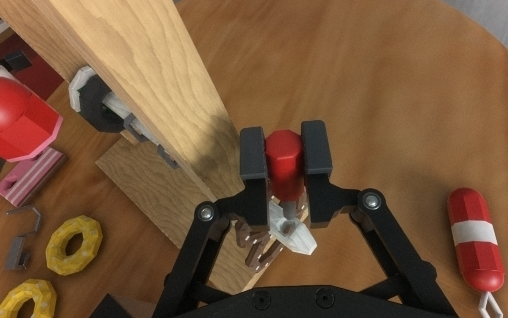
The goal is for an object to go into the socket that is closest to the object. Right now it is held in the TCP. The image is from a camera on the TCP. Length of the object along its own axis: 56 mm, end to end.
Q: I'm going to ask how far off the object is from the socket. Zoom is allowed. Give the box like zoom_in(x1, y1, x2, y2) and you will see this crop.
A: zoom_in(230, 160, 330, 260)
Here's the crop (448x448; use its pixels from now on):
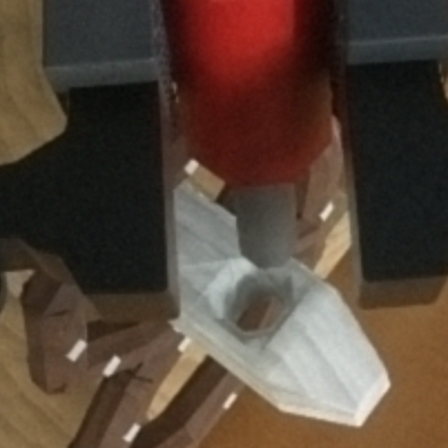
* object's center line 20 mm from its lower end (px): (260, 164)
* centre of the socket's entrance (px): (251, 296)
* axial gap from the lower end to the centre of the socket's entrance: 10.4 mm
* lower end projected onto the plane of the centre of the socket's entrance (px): (282, 291)
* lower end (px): (269, 258)
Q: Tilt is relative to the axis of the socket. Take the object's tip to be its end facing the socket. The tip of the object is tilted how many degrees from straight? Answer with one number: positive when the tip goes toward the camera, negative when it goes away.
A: +3°
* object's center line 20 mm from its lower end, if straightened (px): (238, 182)
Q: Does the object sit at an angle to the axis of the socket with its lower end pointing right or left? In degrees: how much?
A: 7° left
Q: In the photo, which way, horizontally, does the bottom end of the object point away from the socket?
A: Left
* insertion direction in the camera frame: [0.24, 0.52, 0.82]
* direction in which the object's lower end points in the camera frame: [0.14, 0.60, 0.79]
